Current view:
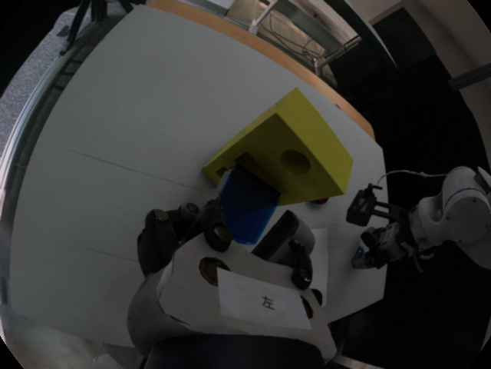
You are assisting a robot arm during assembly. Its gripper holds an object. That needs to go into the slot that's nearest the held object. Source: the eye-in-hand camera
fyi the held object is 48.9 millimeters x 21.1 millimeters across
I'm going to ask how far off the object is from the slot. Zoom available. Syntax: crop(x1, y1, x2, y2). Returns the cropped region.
crop(170, 120, 300, 250)
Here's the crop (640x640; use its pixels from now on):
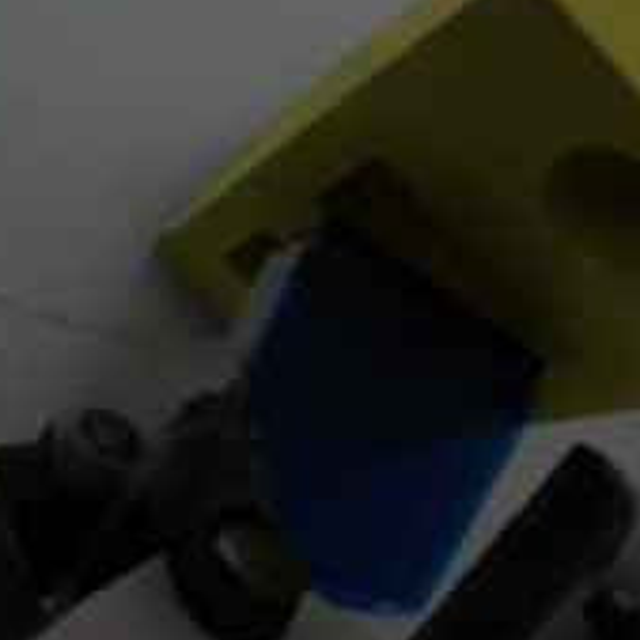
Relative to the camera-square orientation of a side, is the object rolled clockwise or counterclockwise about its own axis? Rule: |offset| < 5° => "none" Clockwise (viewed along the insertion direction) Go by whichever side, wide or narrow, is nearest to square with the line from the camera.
Clockwise
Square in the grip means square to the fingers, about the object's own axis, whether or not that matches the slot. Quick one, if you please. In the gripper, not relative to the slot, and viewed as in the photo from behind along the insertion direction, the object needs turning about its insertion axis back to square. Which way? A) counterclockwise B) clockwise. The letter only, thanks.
A
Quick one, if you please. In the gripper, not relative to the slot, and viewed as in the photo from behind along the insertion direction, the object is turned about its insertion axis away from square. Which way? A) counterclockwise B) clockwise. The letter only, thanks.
B
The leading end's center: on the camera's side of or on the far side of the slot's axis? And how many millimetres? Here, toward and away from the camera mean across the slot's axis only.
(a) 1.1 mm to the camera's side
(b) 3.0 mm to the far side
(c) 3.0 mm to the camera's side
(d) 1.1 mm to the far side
c
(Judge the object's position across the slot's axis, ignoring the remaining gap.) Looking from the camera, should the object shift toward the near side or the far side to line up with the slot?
Far side
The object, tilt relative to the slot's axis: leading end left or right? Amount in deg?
5° left
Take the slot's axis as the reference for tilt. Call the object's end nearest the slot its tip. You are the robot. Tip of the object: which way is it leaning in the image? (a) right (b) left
b
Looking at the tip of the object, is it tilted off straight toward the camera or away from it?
Toward
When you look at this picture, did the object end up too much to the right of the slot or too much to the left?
left
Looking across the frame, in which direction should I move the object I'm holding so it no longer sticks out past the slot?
To the right.
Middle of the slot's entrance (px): [445, 277]
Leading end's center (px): [423, 291]
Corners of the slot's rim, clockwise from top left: [309, 199], [377, 155], [582, 359], [500, 379]
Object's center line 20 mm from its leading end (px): [371, 392]
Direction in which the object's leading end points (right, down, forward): [0.45, -0.85, 0.28]
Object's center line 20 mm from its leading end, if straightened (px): [365, 380]
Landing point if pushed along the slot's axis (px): [440, 264]
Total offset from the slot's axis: 3.6 mm
